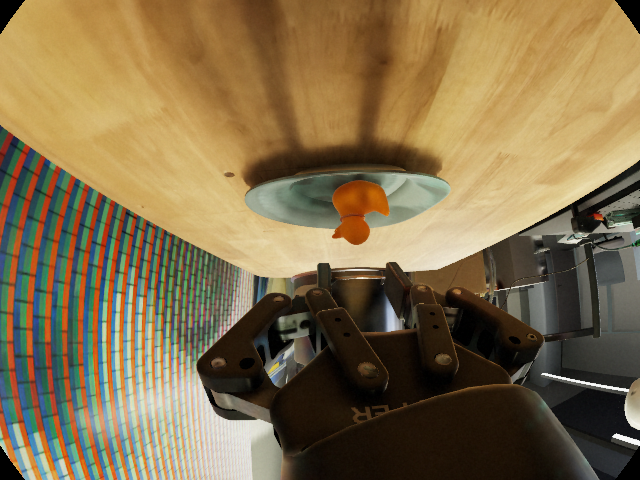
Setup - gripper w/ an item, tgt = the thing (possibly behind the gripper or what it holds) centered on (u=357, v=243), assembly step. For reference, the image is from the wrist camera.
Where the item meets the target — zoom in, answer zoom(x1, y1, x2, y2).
zoom(270, 210, 420, 360)
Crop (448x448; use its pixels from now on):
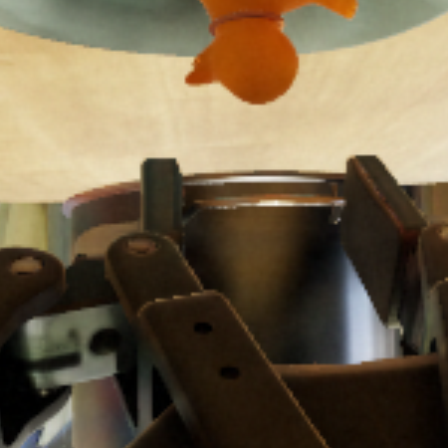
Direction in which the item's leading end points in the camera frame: [-0.02, -0.95, 0.31]
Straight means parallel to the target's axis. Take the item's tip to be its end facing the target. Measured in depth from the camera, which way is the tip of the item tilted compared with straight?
Away from the camera
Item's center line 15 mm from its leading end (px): (233, 257)
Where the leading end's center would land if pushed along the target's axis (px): (226, 109)
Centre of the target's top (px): (259, 99)
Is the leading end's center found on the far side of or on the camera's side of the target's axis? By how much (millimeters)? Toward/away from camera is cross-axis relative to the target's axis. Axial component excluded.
Hard to tell from this view: probably between 5.0 mm to the far side and 20.0 mm to the far side. A closer look or another angle would help.
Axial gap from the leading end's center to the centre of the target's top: 28.0 mm
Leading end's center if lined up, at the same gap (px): (266, 198)
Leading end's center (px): (231, 204)
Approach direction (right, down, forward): [-0.03, -0.96, 0.26]
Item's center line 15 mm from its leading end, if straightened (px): (233, 257)
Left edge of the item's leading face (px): (64, 211)
